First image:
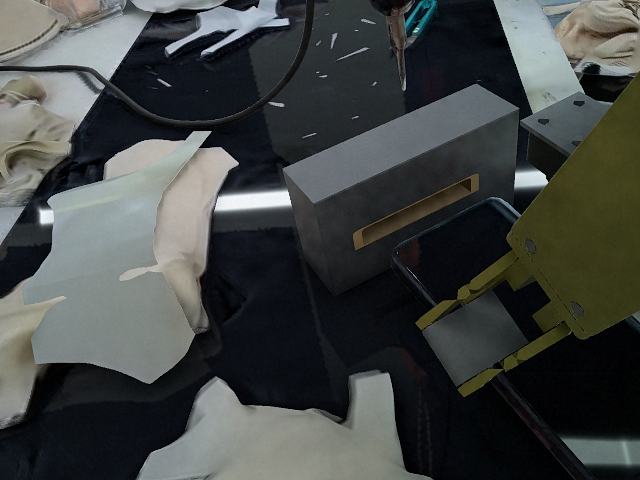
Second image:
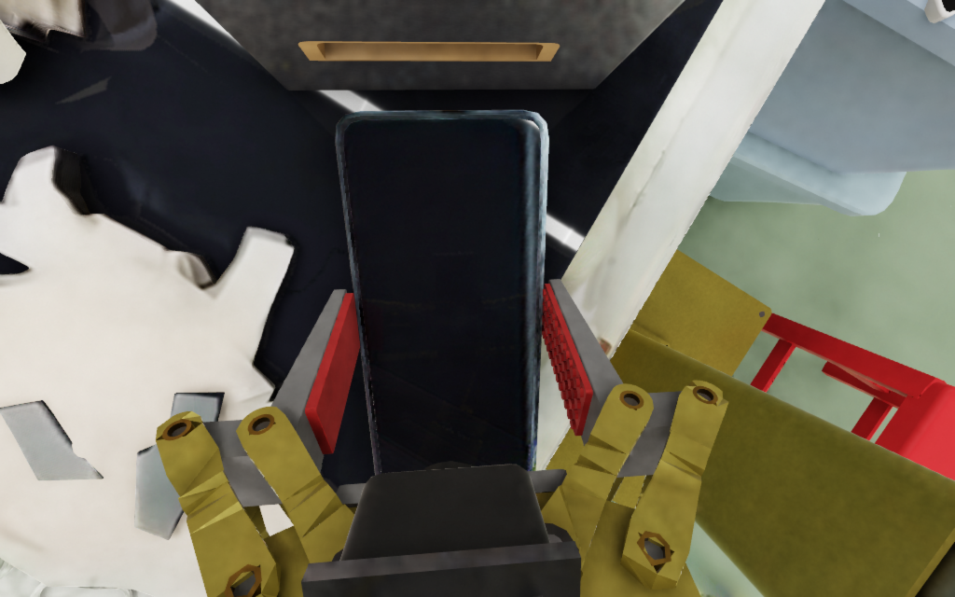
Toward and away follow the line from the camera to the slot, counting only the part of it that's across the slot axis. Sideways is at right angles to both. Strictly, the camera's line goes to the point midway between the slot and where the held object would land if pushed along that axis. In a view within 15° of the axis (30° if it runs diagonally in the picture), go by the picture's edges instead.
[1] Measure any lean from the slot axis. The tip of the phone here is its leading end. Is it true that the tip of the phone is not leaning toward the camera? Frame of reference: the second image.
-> No

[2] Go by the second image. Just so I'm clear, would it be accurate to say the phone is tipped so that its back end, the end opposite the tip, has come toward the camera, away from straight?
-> No

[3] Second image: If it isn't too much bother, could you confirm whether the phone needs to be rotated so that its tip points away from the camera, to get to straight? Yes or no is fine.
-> Yes

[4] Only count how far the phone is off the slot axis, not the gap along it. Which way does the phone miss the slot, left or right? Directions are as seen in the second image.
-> right
